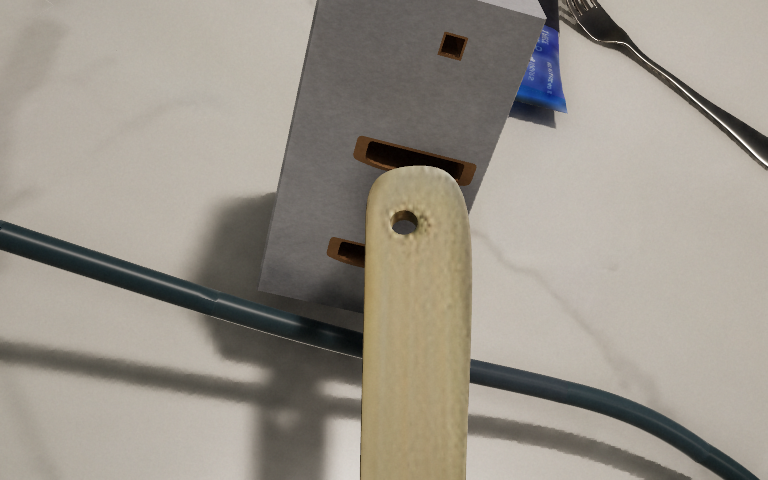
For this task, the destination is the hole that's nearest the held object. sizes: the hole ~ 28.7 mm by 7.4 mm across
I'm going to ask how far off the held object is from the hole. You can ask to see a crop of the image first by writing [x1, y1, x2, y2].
[180, 0, 650, 470]
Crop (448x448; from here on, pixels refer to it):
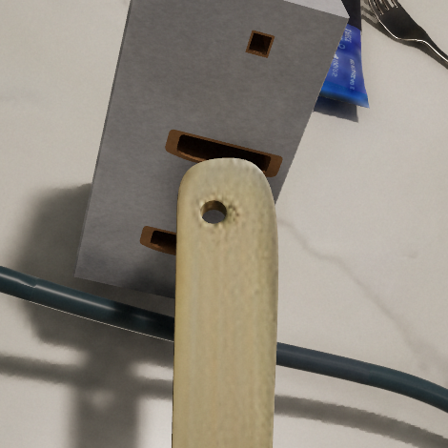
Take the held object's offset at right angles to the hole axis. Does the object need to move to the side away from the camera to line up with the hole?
Yes
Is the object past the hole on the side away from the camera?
No
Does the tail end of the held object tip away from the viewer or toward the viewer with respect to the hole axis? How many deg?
away, 30°
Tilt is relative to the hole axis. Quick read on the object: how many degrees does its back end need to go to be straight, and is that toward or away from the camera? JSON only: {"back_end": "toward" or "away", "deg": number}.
{"back_end": "toward", "deg": 30}
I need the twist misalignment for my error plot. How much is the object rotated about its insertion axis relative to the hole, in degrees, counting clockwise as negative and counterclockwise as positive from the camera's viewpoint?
16°
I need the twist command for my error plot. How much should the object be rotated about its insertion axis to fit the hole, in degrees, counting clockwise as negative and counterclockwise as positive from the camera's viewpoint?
-16°
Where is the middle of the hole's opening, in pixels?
(223, 155)
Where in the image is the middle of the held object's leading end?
(225, 161)
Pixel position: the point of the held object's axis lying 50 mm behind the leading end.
(226, 326)
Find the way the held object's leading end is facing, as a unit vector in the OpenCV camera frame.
[0.01, -0.90, 0.44]
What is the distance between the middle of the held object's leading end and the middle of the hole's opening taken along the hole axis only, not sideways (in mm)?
8 mm
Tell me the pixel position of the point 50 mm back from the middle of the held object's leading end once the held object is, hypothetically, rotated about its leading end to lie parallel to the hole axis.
(227, 266)
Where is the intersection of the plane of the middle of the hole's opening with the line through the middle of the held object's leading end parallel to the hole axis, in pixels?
(224, 148)
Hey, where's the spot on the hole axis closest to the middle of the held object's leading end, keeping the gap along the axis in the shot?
(223, 169)
